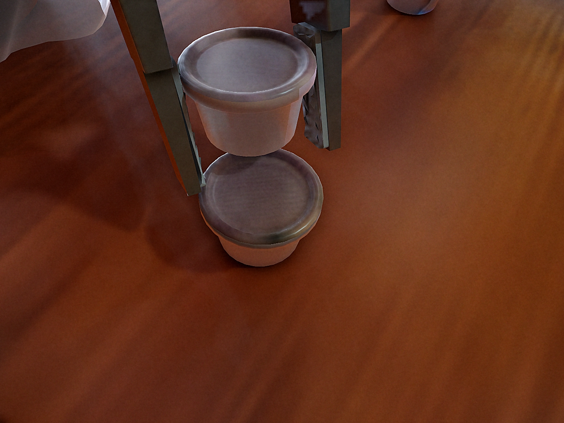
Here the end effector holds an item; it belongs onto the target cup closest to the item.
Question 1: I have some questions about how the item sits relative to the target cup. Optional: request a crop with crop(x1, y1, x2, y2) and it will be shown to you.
crop(90, 20, 400, 330)
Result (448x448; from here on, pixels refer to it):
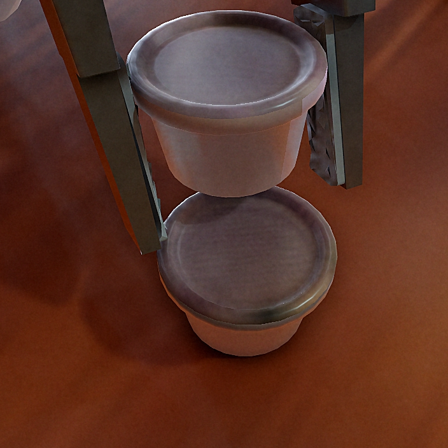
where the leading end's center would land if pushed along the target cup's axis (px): (232, 181)
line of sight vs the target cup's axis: 38°
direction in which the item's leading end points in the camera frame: [-0.01, 0.66, 0.75]
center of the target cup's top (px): (247, 244)
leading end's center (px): (232, 157)
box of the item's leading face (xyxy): [167, 119, 297, 200]
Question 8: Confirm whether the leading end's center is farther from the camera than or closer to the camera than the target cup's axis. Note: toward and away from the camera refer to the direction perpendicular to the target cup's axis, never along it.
farther
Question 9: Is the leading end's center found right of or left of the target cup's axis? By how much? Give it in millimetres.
4.0 mm left
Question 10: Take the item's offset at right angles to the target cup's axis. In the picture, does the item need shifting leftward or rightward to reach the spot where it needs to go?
It needs shifting rightward.
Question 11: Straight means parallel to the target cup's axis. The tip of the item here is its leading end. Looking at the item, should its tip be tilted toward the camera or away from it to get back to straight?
away
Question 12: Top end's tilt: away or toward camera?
away
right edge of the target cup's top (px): (338, 247)
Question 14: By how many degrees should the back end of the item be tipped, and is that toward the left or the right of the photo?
3°, toward the right.
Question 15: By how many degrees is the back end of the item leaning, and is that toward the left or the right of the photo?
3°, toward the left.
